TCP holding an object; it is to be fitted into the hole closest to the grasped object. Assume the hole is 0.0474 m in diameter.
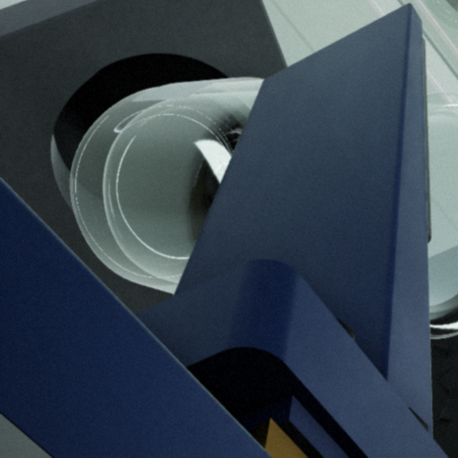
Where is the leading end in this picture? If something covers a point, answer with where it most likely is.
(167, 184)
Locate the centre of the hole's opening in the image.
(160, 154)
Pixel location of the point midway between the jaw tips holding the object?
(412, 163)
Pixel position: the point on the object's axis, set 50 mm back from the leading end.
(294, 199)
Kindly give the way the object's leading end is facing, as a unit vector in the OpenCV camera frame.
[-0.67, -0.02, 0.74]
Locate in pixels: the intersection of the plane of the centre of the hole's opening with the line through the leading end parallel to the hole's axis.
(161, 167)
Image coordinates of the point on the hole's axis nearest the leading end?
(166, 170)
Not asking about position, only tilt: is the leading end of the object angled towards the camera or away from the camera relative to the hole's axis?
away
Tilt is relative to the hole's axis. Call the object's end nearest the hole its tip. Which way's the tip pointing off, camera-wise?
Away from the camera.
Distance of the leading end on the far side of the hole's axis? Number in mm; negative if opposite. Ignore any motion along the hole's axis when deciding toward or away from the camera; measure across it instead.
+3.2
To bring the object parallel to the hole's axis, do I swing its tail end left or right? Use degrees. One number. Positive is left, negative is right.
+24
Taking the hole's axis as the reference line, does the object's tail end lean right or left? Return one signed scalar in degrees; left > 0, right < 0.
-24
